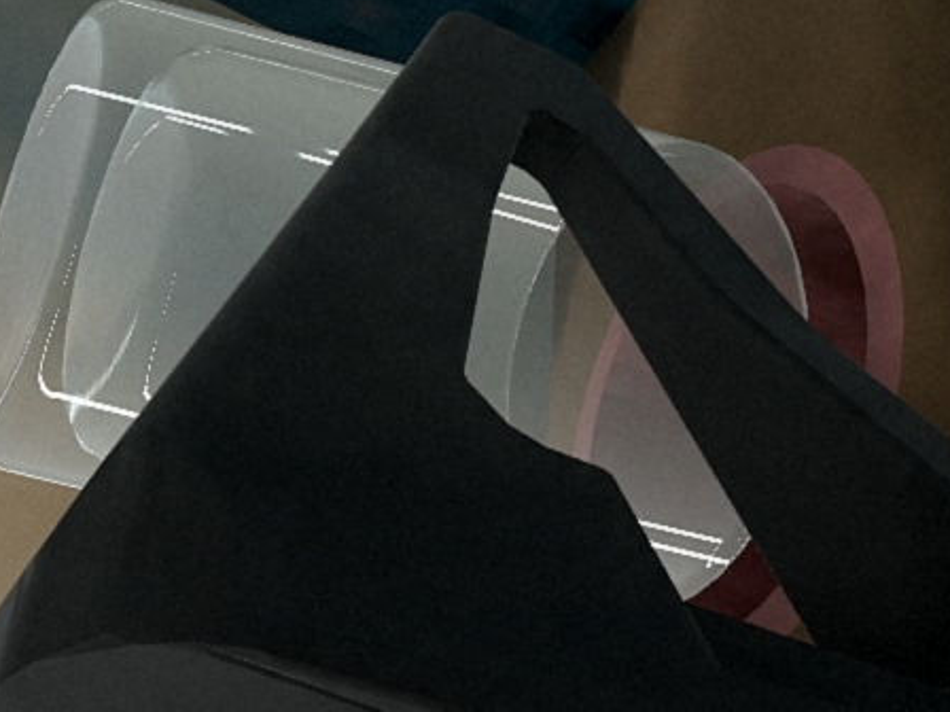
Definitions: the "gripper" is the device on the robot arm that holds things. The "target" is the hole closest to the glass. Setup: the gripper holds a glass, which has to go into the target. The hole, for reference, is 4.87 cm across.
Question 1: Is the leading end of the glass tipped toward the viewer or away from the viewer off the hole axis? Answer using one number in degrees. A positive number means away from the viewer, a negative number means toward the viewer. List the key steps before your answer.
If it were straight, the glass would be seen about 64° from end-on
It's seen about 52° from end-on
Its back end leans 64 - 52 = 12° toward the viewer, so its leading end points away from the viewer
Answer: 12
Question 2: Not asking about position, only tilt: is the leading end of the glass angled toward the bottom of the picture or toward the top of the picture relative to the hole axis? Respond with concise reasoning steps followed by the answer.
Leading end at (634, 366)
50 mm back along its center line: (175, 250)
If it were straight, that would be at (176, 189)
The difference has a component of 55.4 px toward the bottom of the picture
At about 11.11 px/mm, that's 55.4 / 11.11 = 5.0 mm
Its back end leans asin(5.0 / 50) = 6° that way, so its leading end points toward the top of the picture
Answer: Up
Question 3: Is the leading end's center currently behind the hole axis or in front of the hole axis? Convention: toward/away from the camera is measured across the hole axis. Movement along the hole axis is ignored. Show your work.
Leading end at (634, 366), hole at (706, 401)
Gap along the axis ≈ 9.4 mm
Pushed straight in, it lands at (712, 397)
Its miss has a component of 4.4 px toward the viewer
Scale that way ≈ 5.04 px/mm
Offset = 4.4 / 5.04 = 0.9 mm
Answer: In front
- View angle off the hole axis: 60°
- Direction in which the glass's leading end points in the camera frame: [0.88, 0.28, 0.38]
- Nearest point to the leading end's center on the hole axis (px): (628, 371)
